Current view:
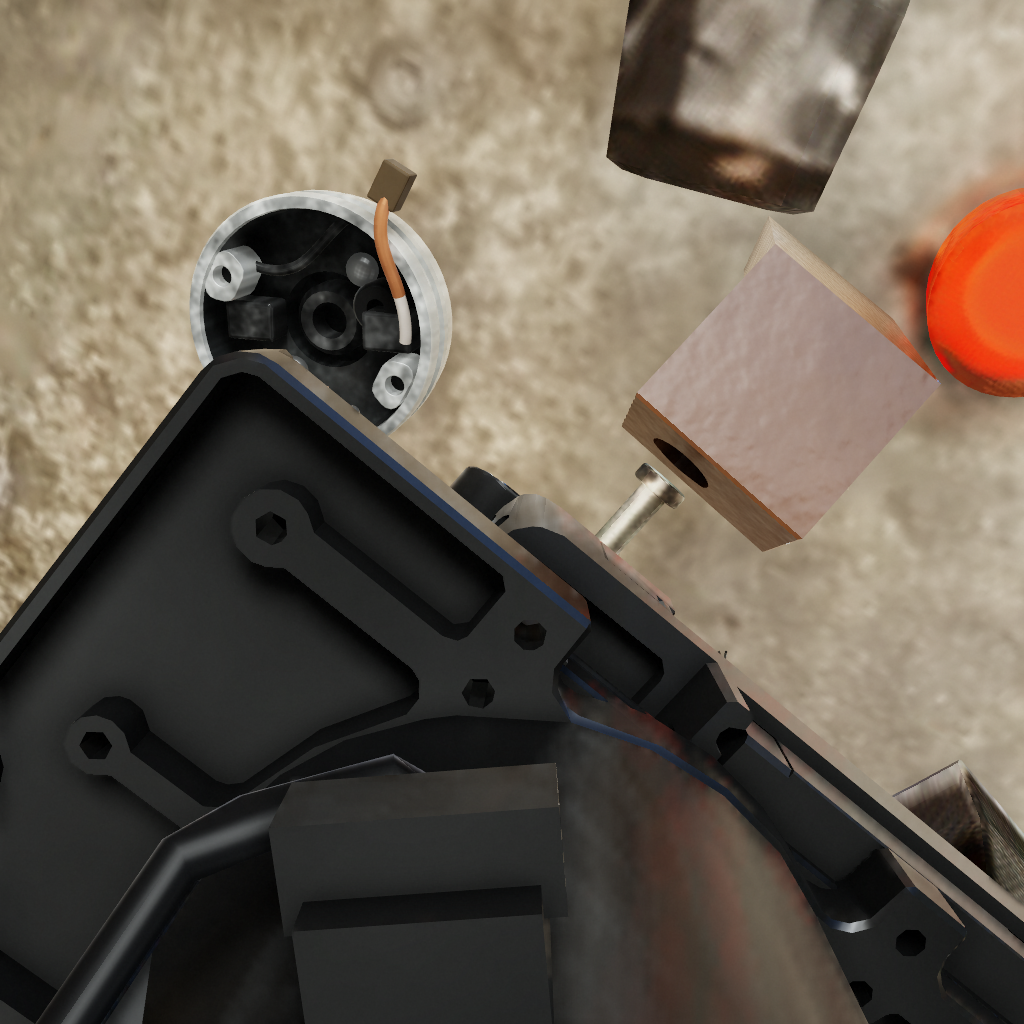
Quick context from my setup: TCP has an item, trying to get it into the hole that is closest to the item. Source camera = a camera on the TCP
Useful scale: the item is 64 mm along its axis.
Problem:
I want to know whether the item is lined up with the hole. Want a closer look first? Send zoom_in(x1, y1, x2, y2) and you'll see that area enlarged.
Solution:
zoom_in(600, 400, 770, 570)
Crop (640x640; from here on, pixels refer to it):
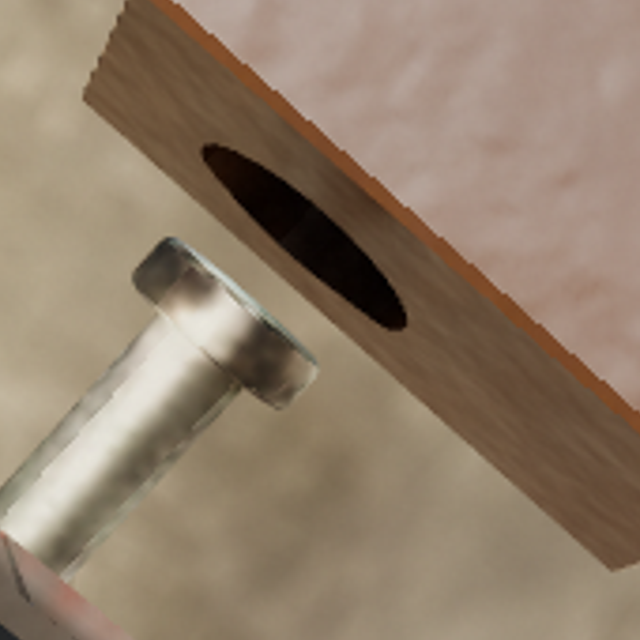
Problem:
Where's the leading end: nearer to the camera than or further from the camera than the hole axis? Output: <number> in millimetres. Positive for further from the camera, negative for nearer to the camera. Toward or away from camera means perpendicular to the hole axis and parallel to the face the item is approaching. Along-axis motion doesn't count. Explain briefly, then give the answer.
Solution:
Leading end at (248, 297), hole at (306, 234)
Gap along the axis ≈ 4.1 mm
Pushed straight in, it lands at (306, 234)
Its miss has a component of 0.6 px nearer to the camera
Scale that way ≈ 5.26 px/mm
Offset = 0.6 / 5.26 = 0.1 mm
=> -0.1
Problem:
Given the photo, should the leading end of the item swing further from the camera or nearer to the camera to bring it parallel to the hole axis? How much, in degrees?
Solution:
Further, 15°
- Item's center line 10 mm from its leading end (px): (103, 457)
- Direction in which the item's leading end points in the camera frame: [0.65, -0.74, -0.17]
